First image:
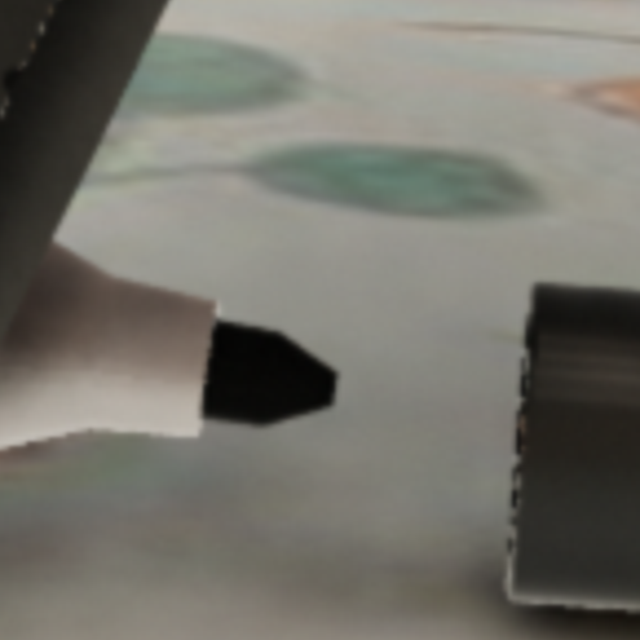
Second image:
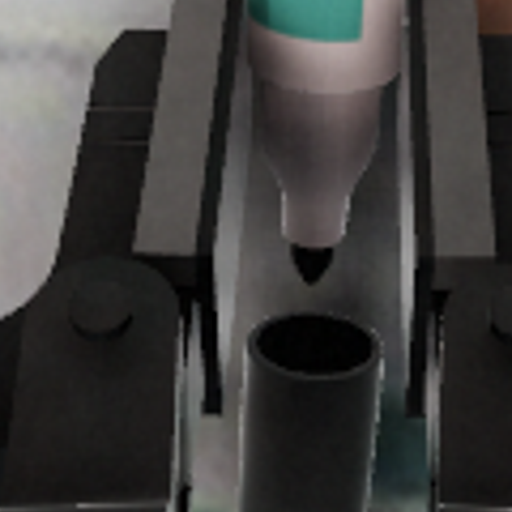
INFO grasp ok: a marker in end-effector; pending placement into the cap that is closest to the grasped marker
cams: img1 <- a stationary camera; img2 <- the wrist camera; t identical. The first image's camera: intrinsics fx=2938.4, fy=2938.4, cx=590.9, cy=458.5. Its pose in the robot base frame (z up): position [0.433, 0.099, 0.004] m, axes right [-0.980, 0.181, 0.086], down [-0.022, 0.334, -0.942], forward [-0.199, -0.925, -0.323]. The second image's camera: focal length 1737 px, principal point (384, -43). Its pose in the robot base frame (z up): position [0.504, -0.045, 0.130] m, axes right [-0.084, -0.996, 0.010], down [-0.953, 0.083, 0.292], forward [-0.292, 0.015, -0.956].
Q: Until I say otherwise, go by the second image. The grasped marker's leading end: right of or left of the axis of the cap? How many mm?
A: 1.0 mm left
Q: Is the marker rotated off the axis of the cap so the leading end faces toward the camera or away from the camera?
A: Away
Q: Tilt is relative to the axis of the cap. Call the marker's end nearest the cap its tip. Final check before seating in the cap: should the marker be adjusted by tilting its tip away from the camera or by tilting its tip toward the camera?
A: It should be adjusted by tilting its tip 5.2° toward the camera.
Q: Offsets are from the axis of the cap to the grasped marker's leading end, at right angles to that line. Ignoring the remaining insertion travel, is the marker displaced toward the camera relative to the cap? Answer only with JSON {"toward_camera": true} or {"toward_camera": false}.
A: {"toward_camera": true}
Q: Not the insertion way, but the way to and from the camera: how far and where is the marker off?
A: 2.2 mm too close to the camera
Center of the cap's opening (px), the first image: (518, 441)
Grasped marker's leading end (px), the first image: (335, 389)
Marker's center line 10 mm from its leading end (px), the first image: (122, 355)
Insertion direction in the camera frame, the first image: [1.00, 0.08, 0.05]
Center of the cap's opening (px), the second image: (314, 343)
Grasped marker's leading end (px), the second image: (310, 280)
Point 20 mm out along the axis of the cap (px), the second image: (327, 176)
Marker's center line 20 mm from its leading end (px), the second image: (320, 114)
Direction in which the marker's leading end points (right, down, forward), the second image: [-0.07, 0.92, 0.38]
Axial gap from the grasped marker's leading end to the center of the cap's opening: 8.8 mm
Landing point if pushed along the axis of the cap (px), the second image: (305, 353)
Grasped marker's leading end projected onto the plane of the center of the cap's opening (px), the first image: (522, 403)
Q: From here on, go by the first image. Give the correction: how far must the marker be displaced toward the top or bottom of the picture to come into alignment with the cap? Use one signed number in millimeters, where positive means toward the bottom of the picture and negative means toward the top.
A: +1.8 mm
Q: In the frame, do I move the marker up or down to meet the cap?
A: down
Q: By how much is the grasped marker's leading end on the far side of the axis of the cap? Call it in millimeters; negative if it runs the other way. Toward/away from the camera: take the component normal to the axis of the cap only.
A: -1.6
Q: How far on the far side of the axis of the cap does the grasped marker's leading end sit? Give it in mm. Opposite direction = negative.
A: -1.6
